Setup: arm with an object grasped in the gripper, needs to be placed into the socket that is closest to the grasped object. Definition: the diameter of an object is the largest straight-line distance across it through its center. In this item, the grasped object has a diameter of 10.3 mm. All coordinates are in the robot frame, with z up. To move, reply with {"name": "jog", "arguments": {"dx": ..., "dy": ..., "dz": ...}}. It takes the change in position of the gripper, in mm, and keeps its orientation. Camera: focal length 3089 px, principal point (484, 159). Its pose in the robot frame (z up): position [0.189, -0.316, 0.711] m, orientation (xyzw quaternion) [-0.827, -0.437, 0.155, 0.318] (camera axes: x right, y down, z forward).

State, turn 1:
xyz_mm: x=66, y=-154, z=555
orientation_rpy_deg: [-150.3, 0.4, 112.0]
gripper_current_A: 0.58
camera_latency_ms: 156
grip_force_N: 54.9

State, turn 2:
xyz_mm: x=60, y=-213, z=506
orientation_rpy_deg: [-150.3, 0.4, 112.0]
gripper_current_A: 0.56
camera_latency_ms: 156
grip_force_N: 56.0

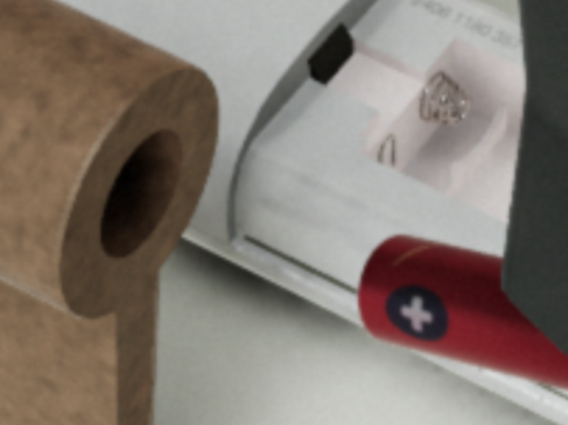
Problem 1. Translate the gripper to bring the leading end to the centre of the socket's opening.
{"name": "jog", "arguments": {"dx": -28, "dy": -9, "dz": -8}}
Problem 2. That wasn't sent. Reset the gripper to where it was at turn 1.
{"name": "jog", "arguments": {"dx": 6, "dy": 59, "dz": 49}}
